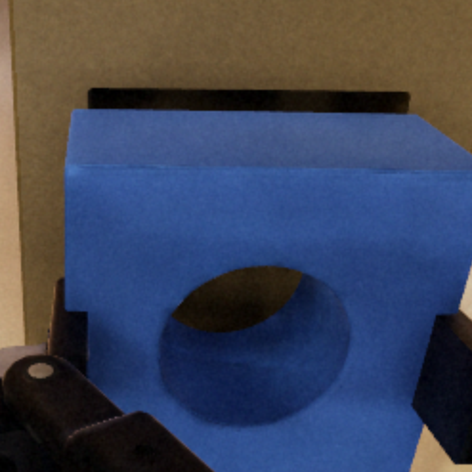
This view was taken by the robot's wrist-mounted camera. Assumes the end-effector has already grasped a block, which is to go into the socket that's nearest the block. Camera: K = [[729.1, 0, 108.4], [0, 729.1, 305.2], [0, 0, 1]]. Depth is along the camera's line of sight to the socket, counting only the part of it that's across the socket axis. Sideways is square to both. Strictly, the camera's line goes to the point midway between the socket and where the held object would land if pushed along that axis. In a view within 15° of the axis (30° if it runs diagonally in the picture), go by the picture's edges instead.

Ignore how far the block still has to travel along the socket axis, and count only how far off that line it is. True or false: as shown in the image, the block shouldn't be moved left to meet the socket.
True

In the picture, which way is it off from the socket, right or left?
left

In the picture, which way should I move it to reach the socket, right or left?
right

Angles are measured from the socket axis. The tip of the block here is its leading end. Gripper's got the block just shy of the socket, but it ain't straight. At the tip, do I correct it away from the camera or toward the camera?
Away

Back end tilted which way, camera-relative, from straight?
Away from the camera.
